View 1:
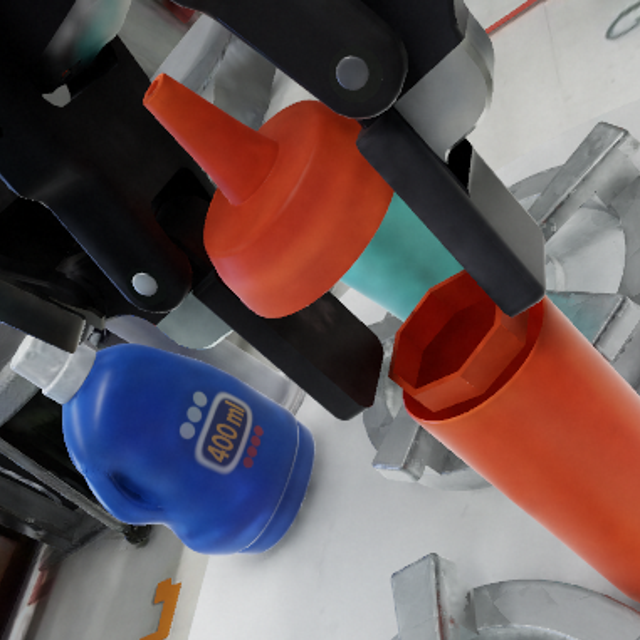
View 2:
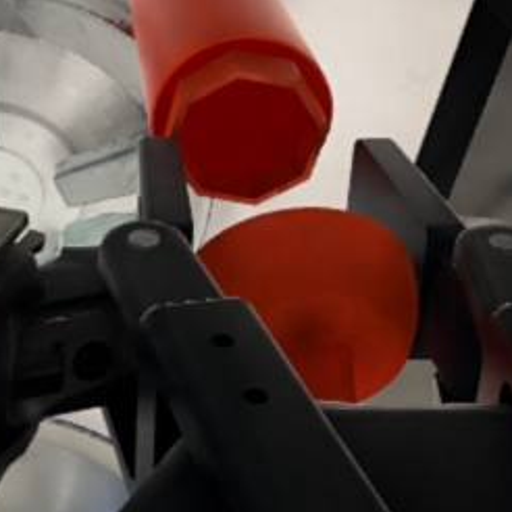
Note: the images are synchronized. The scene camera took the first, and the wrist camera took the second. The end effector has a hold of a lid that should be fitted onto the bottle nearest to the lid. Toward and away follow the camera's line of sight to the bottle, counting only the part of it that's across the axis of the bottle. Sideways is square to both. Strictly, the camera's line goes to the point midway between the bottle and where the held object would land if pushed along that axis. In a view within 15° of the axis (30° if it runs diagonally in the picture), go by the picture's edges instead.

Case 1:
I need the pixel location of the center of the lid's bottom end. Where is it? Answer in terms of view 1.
(317, 223)

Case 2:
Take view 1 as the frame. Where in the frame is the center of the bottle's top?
(443, 329)

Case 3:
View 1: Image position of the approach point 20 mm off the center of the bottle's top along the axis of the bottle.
(368, 268)

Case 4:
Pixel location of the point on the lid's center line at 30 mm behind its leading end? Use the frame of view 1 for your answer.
(161, 108)

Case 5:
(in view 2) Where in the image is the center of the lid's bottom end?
(292, 289)

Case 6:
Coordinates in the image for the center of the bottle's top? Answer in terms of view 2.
(246, 141)

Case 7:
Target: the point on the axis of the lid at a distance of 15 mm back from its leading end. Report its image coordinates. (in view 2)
(311, 373)

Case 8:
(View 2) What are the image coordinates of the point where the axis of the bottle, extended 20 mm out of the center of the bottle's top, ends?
(261, 208)

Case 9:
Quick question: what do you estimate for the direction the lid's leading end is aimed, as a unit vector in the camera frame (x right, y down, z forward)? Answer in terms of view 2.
[0.01, -0.61, 0.79]

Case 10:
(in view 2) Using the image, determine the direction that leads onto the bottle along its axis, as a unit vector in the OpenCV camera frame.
[0.04, -0.50, 0.86]

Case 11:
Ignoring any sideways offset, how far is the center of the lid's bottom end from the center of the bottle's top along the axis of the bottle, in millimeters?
34.6 mm

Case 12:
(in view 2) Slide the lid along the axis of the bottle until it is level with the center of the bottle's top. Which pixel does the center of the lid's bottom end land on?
(260, 160)

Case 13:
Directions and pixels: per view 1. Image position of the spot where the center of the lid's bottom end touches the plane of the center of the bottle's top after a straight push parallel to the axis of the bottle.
(457, 336)

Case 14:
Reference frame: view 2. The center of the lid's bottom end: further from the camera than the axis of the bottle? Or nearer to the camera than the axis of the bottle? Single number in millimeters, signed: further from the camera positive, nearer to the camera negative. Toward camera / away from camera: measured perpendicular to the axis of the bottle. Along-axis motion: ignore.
4.9

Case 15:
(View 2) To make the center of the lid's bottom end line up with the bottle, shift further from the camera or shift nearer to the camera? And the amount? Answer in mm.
Nearer, 4.9 mm

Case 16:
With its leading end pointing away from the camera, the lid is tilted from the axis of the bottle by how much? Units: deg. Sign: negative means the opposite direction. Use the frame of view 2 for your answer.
-8

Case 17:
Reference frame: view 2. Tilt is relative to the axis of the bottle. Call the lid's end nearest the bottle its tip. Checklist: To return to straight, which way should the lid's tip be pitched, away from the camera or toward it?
The tip should be pitched 8° away from the camera.
